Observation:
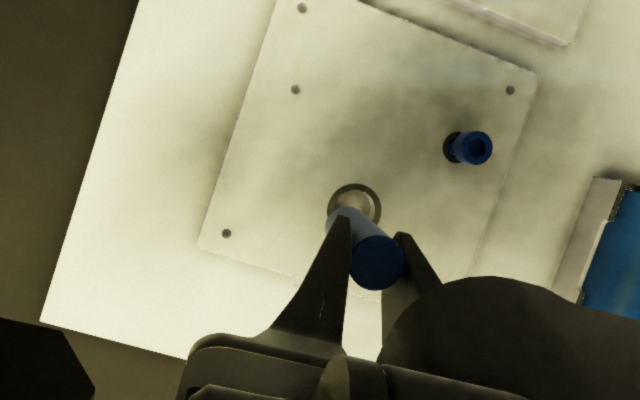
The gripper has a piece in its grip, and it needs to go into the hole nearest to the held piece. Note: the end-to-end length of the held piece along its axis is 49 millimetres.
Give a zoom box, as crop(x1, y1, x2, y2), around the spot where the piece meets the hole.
crop(280, 160, 430, 310)
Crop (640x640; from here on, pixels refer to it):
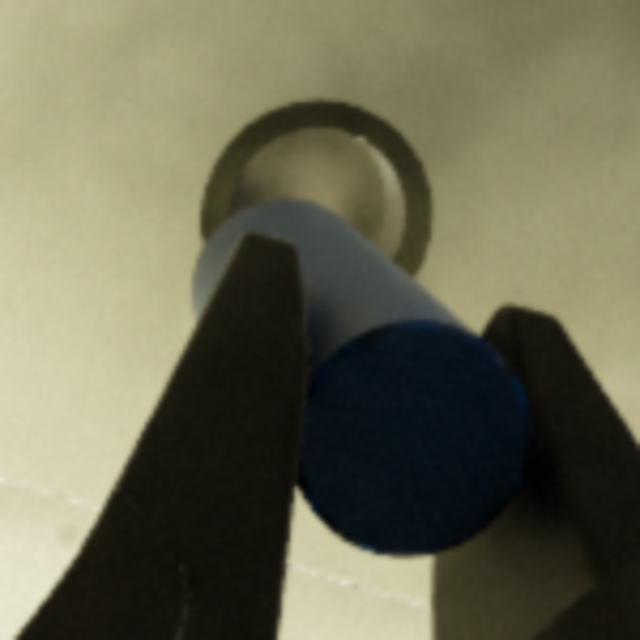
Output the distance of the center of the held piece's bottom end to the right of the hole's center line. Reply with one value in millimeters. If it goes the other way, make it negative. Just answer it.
-7
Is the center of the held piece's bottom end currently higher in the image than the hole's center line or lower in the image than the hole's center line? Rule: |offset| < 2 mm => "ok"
lower
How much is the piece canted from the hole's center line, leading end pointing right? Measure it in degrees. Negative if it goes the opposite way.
+1.1
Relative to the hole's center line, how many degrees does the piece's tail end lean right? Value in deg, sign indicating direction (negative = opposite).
-1.1
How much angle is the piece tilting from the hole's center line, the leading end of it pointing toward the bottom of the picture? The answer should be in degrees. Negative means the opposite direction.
-1.9
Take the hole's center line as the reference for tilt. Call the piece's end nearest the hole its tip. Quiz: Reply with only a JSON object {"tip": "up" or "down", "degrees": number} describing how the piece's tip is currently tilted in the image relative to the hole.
{"tip": "up", "degrees": 1.9}
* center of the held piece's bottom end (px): (282, 289)
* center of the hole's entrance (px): (317, 218)
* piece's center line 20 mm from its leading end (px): (327, 341)
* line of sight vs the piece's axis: 15.6 degrees
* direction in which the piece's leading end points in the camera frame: [-0.13, -0.15, 0.98]
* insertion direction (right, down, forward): [-0.15, -0.12, 0.98]
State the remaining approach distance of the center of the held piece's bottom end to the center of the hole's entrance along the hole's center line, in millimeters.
Hard to tell when looking along the axis: about 10 to 32 mm. A look from the side would settle it.
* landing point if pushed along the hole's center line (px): (248, 259)
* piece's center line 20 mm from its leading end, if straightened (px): (332, 332)
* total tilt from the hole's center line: 2.2 degrees
